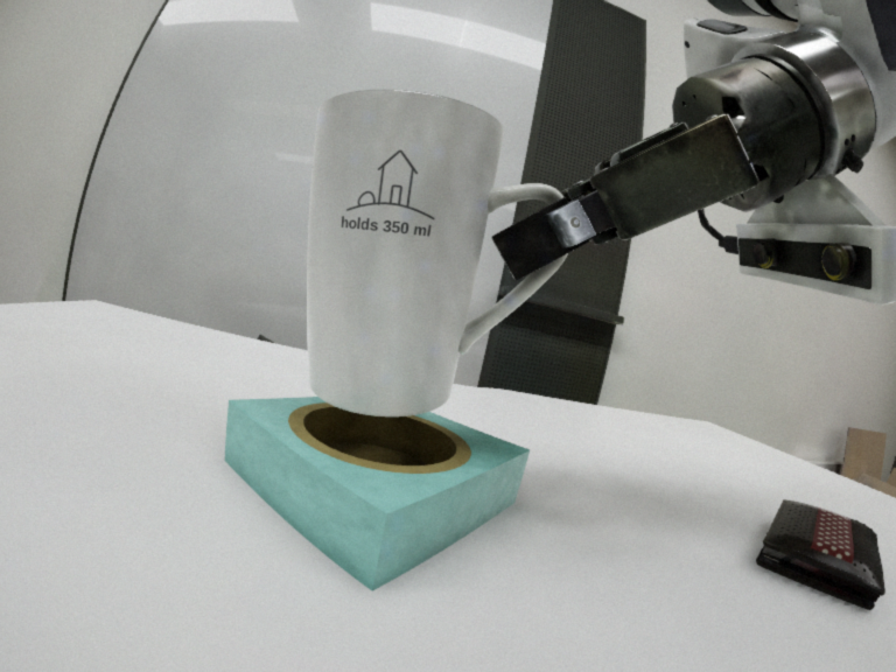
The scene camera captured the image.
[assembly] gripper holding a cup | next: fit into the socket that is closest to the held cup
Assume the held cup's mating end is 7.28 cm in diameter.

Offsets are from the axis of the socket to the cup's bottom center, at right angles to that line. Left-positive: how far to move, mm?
-4.6 mm

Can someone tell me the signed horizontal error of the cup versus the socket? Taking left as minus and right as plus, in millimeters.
-4.6 mm

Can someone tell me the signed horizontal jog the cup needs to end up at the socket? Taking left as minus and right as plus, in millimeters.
+4.6 mm

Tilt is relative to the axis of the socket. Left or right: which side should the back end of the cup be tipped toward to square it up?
Right

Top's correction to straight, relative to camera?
10° away from the camera.

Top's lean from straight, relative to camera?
10° toward the camera.

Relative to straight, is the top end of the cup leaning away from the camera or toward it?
It leans 10 degrees toward the camera.
